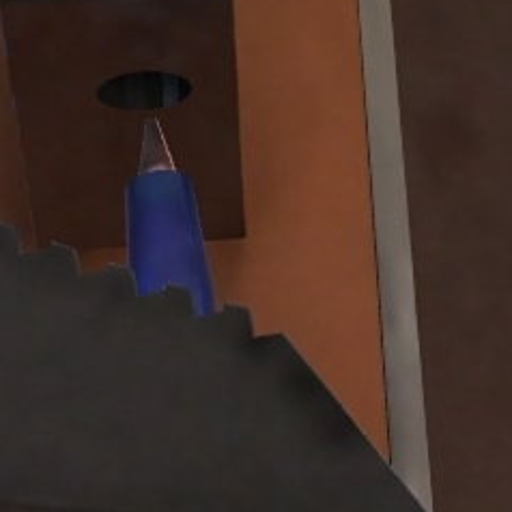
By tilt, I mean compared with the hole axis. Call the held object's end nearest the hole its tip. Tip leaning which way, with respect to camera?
Away from the camera.
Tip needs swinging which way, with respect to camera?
Toward the camera.
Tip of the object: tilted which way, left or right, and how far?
3° to the left
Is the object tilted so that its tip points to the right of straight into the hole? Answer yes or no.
no
